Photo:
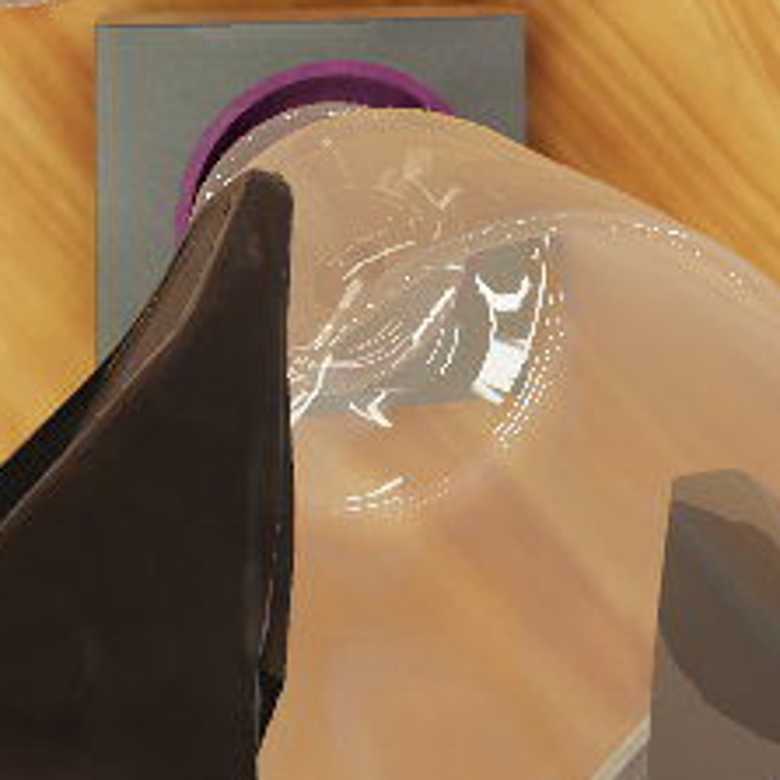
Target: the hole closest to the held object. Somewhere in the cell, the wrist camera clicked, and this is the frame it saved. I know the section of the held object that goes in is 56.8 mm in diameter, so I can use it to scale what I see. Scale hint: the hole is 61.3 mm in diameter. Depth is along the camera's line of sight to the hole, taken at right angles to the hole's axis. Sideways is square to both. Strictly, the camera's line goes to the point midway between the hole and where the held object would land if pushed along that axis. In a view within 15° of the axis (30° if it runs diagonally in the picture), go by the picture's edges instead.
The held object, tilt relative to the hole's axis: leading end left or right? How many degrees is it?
Left, 4 deg

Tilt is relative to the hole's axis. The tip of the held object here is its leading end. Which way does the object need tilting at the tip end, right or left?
Right

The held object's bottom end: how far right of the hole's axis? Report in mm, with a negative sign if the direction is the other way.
-4

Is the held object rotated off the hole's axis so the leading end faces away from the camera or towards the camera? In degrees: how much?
Away, 2 deg
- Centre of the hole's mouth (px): (335, 218)
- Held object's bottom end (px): (327, 244)
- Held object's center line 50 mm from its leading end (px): (390, 332)
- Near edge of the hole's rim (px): (273, 91)
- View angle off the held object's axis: 19 deg
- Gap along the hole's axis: 12 mm
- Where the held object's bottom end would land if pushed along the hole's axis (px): (319, 225)
